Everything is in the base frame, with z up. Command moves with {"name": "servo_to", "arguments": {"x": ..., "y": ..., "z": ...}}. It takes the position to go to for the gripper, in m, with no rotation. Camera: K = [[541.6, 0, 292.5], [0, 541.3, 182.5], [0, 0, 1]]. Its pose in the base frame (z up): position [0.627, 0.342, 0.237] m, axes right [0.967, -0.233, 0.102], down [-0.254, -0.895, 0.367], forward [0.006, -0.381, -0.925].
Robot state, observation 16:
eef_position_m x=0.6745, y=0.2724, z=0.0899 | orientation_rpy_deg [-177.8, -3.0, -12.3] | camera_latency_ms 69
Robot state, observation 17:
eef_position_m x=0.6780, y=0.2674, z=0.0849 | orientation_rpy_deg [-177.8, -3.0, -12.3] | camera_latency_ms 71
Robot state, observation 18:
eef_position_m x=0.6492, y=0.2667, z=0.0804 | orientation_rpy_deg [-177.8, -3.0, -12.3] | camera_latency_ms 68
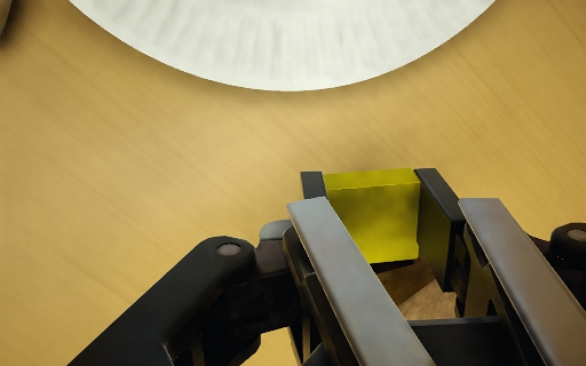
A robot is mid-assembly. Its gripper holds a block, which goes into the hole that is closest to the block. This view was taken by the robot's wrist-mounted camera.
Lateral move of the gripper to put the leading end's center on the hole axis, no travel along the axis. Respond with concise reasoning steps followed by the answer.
Now at x=0.6492, y=0.2667, z=0.0804
Move by x=0.0017, y=0.0000, z=-0.0078
x: 0.6492 + 0.0017 = 0.6509
y: 0.2667 + 0.0000 = 0.2667
z: 0.0804 - 0.0078 = 0.0726
Answer: {"name": "servo_to", "arguments": {"x": 0.6509, "y": 0.2667, "z": 0.0726}}
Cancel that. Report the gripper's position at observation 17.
x=0.6780, y=0.2674, z=0.0849
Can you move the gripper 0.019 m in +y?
{"name": "servo_to", "arguments": {"x": 0.6492, "y": 0.2857, "z": 0.0804}}
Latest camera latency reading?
68 ms
